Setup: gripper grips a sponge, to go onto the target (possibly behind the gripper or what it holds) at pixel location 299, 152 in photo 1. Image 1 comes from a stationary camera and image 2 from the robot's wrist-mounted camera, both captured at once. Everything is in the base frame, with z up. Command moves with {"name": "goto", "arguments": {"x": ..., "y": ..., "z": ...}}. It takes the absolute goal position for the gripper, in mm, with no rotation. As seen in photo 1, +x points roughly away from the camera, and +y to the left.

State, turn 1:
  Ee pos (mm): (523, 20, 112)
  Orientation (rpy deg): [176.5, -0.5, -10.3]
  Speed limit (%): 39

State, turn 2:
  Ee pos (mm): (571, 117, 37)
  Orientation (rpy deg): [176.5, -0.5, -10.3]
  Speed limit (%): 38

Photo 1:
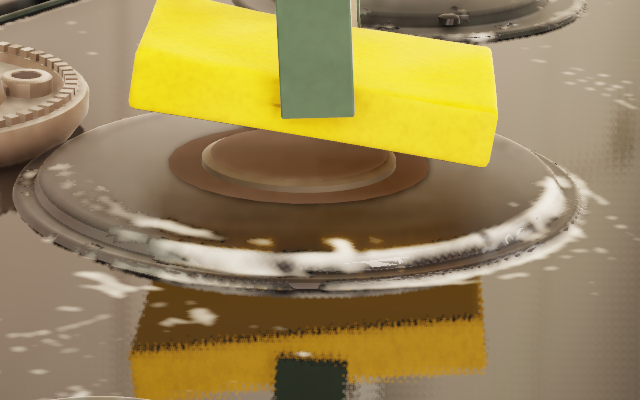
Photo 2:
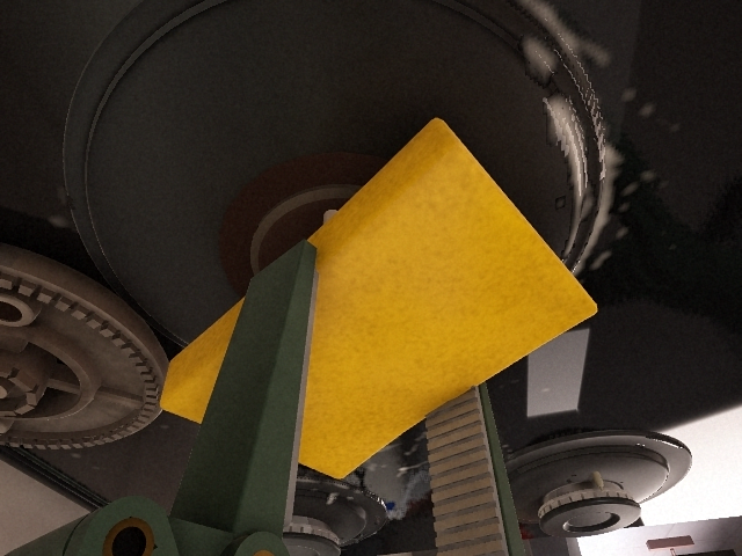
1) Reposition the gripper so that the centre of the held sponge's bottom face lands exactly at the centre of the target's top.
{"name": "goto", "arguments": {"x": 582, "y": 120, "z": 17}}

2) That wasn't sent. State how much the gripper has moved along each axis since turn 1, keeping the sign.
(48, 97, -75)
